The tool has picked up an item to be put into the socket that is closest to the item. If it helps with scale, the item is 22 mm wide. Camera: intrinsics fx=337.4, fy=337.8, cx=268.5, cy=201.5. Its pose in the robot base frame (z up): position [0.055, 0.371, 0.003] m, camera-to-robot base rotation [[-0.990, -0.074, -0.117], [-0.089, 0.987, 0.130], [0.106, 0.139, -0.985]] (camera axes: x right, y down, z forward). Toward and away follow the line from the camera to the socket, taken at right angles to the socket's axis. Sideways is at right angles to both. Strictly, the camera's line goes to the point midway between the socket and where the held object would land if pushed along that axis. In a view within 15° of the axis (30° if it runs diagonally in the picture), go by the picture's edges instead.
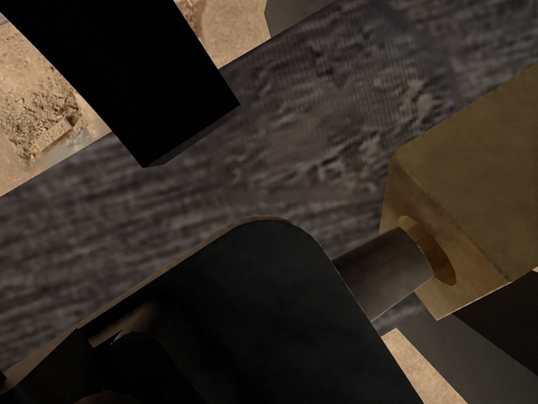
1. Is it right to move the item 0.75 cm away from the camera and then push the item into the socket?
No. Swing the item's back end 6.2° toward the camera, pivoting on its leading end. Then make that move, and slide it straight in.
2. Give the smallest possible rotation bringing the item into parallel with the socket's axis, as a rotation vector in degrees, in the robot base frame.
[3, -5, -3]
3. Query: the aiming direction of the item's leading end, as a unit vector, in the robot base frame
[-0.78, -0.62, 0.10]
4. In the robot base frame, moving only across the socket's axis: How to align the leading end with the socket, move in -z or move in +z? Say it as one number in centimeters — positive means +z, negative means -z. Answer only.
-0.57
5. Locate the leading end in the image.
(419, 247)
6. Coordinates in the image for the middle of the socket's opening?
(425, 250)
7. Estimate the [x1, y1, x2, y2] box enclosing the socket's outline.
[398, 215, 456, 286]
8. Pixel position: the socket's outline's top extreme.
(399, 216)
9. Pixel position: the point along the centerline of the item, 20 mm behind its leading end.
(363, 281)
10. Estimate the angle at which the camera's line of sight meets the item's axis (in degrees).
78.9°
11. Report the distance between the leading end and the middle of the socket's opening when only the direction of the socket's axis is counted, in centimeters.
0.31 cm
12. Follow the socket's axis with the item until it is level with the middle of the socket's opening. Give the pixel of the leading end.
(428, 241)
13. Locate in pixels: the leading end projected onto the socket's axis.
(417, 255)
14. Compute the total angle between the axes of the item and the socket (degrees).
6.2°
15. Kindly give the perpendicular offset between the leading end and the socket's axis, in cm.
0.76 cm
